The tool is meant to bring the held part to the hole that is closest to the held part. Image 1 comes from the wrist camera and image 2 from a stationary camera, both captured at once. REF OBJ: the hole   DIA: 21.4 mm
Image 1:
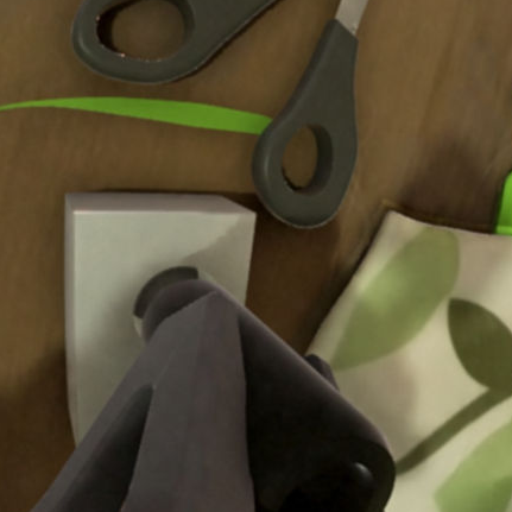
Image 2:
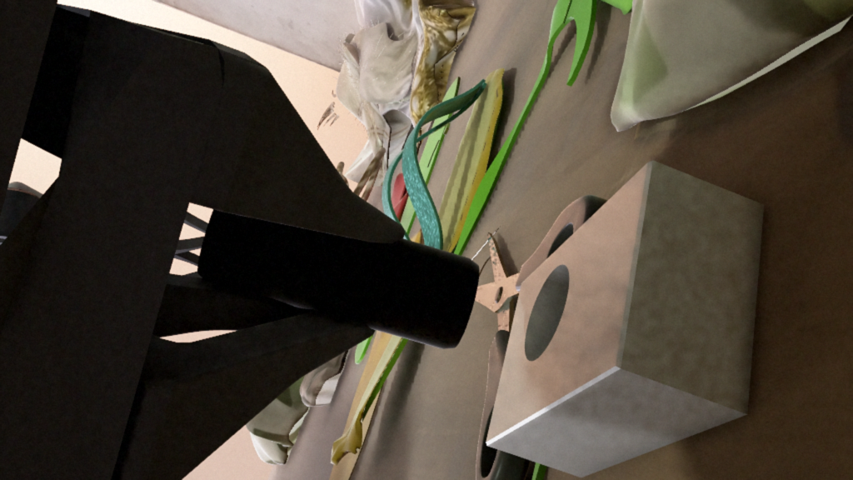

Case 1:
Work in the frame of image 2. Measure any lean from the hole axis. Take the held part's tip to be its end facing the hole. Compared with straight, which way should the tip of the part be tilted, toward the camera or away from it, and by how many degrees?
Away from the camera, 2°
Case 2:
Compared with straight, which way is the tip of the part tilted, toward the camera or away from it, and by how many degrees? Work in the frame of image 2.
Toward the camera, 2°
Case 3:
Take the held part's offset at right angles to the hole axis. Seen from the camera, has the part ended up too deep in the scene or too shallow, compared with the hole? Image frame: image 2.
Too deep
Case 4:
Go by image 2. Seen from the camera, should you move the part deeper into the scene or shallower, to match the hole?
Shallower
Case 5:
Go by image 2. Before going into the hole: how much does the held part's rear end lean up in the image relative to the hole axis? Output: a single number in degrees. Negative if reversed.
-4
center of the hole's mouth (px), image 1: (179, 310)
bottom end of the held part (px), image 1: (188, 325)
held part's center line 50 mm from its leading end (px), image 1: (308, 484)
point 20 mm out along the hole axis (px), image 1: (208, 350)
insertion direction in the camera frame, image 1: [-0.33, -0.40, 0.86]
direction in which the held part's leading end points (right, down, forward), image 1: [-0.30, -0.34, 0.89]
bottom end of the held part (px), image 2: (465, 306)
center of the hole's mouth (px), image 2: (546, 312)
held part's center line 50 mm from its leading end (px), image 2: (232, 238)
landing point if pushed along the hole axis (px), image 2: (536, 331)
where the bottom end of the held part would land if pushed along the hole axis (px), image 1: (166, 295)
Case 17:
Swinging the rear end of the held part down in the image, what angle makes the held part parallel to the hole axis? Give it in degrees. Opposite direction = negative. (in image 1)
4
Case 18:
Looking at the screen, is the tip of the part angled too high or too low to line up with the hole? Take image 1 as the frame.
Too low
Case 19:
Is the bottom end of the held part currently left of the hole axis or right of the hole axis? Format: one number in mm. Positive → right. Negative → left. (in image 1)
-2.8
